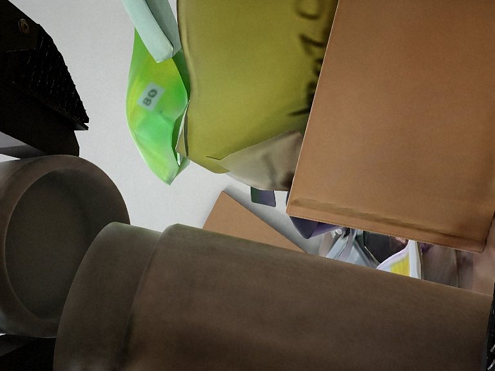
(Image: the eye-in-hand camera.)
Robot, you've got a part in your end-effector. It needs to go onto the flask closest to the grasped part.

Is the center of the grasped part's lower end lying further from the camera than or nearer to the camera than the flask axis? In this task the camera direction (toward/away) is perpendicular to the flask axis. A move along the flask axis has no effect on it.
further
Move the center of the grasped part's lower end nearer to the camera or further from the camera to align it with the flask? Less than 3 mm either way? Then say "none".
nearer
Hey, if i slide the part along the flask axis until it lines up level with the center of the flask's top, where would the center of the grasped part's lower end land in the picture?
(115, 253)
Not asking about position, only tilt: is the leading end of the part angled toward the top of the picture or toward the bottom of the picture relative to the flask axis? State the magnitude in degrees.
8° up
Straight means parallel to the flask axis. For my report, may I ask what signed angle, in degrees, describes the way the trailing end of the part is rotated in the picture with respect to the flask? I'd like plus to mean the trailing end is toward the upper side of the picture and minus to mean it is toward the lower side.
-8°
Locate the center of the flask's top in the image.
(94, 304)
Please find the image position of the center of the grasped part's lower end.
(74, 243)
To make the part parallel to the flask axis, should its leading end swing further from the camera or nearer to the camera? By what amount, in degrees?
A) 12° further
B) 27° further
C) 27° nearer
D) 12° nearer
B
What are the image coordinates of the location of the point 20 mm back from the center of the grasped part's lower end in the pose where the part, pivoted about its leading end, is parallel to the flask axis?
(18, 231)
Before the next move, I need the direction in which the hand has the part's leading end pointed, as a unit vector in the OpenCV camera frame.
[0.90, -0.06, -0.43]
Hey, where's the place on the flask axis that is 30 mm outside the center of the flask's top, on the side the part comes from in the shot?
(4, 283)
